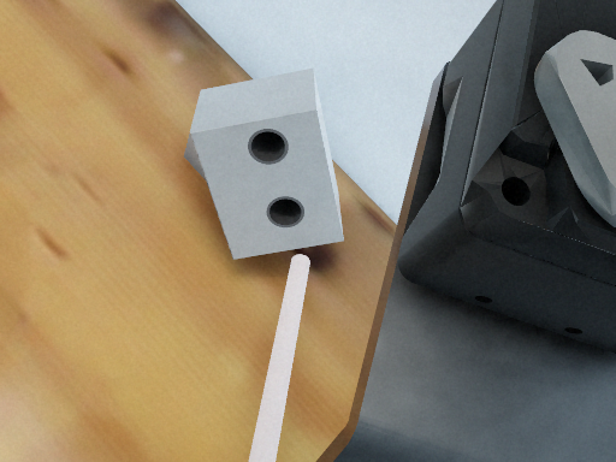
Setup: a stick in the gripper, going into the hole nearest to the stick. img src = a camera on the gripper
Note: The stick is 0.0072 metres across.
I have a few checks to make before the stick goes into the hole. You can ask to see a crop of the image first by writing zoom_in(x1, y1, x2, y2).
zoom_in(230, 180, 360, 310)
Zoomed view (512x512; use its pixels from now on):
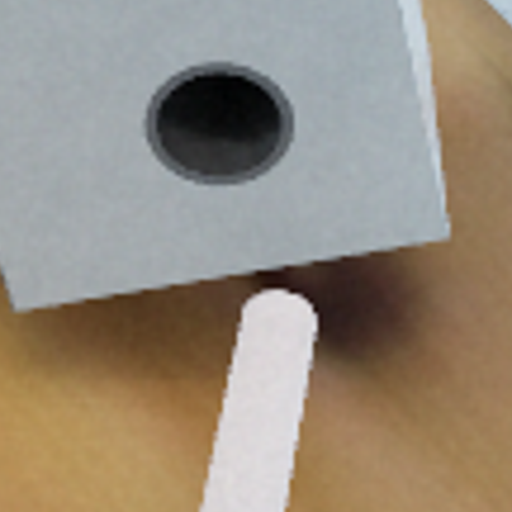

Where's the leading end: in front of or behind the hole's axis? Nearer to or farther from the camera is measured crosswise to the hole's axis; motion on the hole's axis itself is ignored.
Behind

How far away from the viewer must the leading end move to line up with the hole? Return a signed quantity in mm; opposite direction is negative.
-4

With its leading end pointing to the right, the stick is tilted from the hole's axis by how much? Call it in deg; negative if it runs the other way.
8

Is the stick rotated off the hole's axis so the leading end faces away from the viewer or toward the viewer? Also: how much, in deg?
Away, 1°

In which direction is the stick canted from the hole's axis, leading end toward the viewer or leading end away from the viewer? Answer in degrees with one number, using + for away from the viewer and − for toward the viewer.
1

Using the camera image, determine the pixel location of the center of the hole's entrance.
(219, 125)

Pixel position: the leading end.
(280, 317)

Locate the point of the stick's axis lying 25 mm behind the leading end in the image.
(246, 489)

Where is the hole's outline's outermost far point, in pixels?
(220, 176)

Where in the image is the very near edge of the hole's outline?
(218, 72)

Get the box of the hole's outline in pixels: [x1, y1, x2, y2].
[157, 73, 282, 176]

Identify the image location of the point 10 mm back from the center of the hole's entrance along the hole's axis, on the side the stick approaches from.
(219, 181)

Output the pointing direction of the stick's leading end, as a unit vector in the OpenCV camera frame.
[0.11, -0.58, 0.81]

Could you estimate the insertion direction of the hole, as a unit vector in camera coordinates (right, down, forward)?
[-0.02, -0.59, 0.80]

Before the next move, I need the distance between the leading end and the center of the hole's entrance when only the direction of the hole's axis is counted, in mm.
28 mm

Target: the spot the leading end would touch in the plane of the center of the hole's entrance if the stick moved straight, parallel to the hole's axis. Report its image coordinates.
(276, 152)

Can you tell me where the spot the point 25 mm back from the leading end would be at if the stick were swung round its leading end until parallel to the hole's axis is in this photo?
(284, 494)
